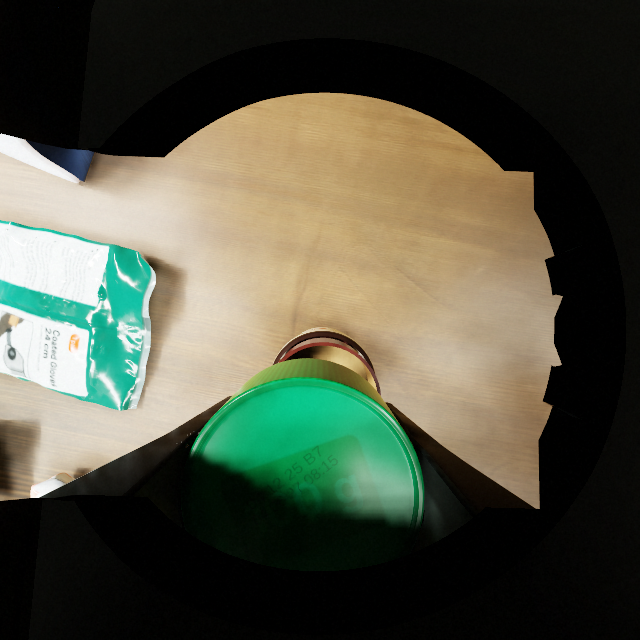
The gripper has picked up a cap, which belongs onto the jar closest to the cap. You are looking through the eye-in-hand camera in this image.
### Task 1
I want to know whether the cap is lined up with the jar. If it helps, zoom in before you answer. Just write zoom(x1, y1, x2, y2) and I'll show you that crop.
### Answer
zoom(180, 260, 510, 590)
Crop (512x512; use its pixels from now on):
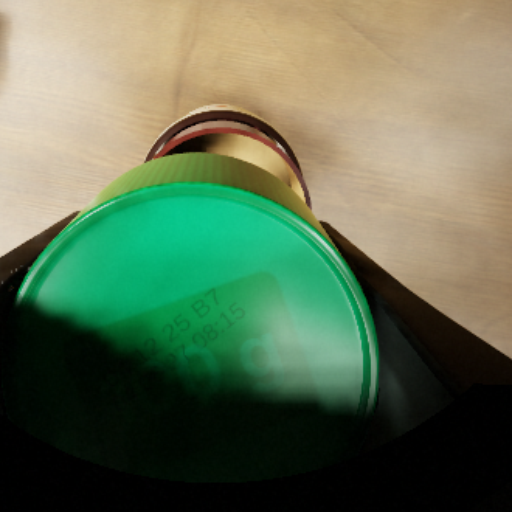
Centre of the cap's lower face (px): [197, 288]
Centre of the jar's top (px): [221, 218]
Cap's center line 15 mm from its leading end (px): [193, 334]
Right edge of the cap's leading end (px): [335, 295]
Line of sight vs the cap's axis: 32°
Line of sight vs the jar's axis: 22°
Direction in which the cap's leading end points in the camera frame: [0.00, -0.03, 1.00]
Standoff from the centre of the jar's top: 26.5 mm
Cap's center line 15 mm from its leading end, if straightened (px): [193, 333]
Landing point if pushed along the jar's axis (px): [203, 239]
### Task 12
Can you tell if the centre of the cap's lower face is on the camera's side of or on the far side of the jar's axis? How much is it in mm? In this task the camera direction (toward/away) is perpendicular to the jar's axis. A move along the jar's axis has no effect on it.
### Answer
7.4 mm to the far side
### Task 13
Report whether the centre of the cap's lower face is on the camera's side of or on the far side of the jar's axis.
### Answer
Far side
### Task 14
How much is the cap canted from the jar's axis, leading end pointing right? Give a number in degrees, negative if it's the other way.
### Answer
0
